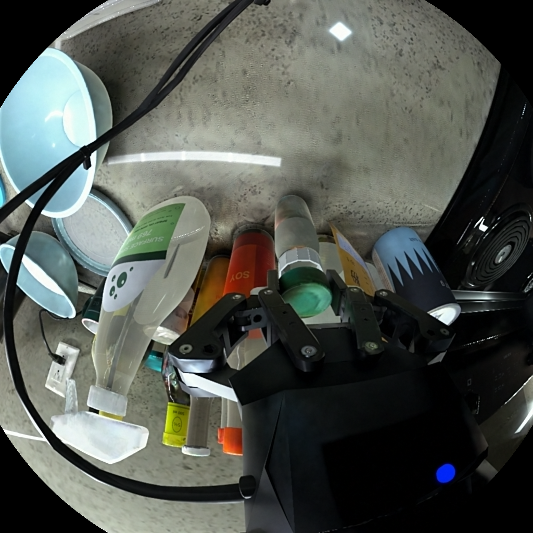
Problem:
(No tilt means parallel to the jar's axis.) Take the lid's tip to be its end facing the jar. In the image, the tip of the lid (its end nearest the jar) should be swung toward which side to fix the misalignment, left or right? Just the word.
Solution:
right

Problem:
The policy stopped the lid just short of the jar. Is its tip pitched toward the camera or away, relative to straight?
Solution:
Its tip is pitched away from the camera.

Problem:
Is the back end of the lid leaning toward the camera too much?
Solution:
Yes
